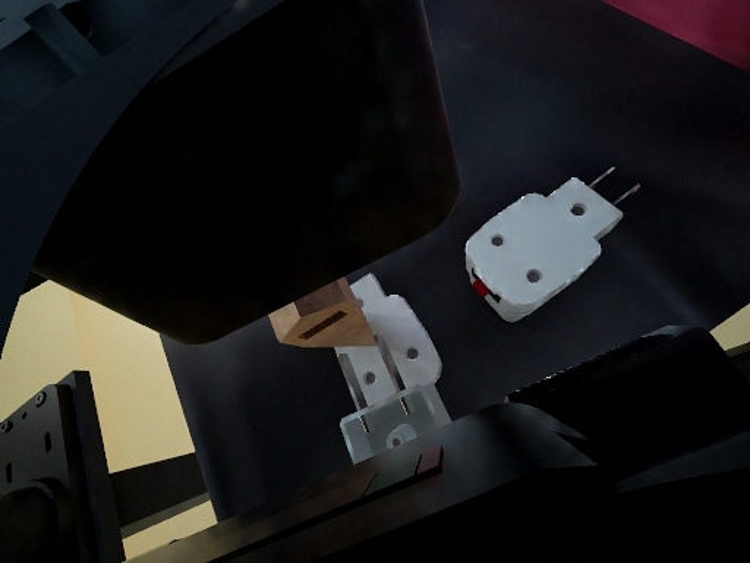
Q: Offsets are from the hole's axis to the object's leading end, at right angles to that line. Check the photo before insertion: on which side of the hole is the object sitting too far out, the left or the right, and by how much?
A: The right, 7.1 mm

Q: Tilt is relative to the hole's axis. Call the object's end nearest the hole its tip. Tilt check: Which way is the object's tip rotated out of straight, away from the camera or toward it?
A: The tip is rotated 4° toward the camera.

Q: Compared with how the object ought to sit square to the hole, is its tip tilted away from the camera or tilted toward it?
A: Toward it

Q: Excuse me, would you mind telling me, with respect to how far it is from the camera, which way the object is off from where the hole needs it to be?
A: Too far from the camera

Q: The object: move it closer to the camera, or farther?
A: Closer

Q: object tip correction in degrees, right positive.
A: -4

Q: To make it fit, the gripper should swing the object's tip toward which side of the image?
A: Left
